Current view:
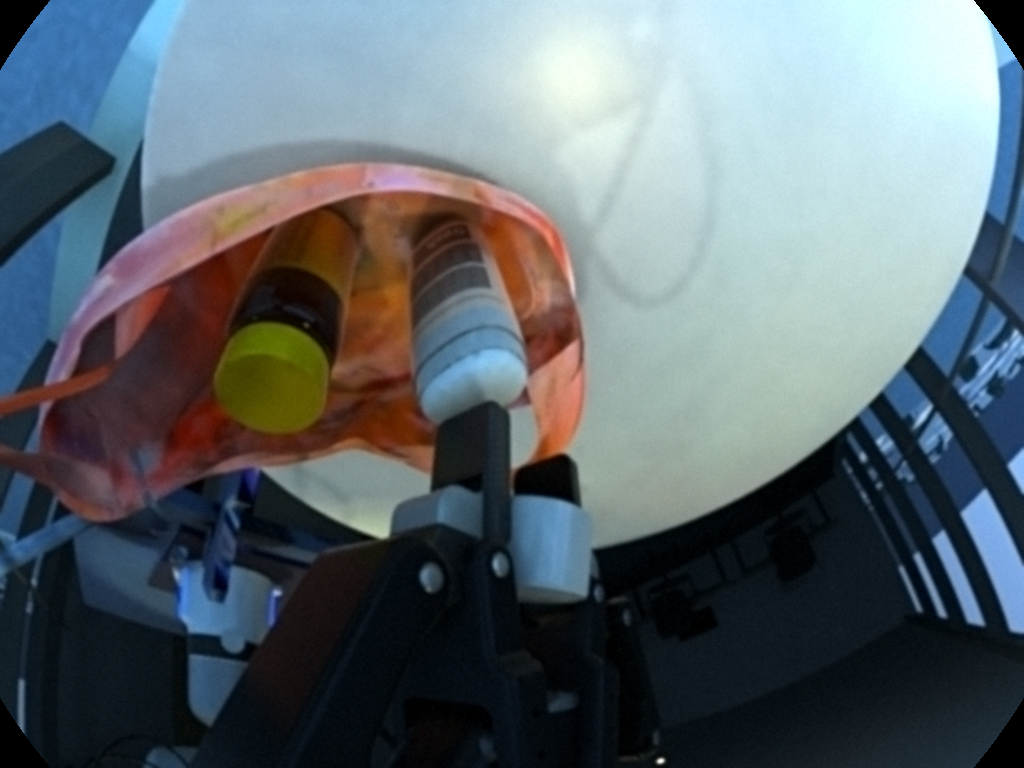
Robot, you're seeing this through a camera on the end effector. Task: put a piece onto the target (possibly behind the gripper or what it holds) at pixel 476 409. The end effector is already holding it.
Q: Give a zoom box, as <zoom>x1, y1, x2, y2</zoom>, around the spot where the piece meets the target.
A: <zoom>410, 330, 690, 610</zoom>
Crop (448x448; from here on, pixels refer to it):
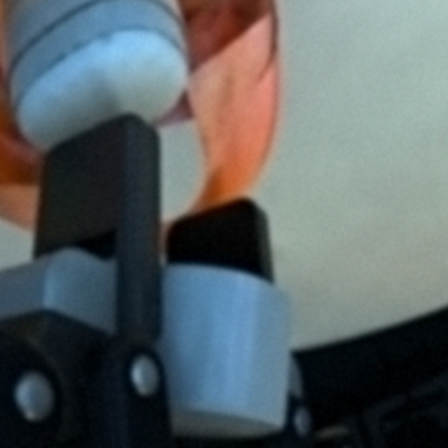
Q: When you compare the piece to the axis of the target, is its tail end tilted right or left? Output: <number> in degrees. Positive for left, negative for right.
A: 19.4
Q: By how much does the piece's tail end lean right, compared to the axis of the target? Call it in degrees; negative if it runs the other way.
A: -19.4
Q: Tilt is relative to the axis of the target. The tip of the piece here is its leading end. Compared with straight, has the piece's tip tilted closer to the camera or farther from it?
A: Closer to the camera.
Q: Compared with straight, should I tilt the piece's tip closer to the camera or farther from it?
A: Farther from the camera.
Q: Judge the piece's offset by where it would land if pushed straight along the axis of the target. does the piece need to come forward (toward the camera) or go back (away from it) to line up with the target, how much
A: back, 1.3 mm
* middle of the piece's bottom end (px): [163, 301]
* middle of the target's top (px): [106, 127]
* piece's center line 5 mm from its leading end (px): [159, 329]
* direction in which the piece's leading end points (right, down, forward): [0.13, -0.80, 0.58]
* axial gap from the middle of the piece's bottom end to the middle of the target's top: 40.7 mm
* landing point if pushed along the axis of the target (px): [123, 120]
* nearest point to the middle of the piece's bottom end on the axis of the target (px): [143, 309]
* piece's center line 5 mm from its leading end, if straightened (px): [169, 328]
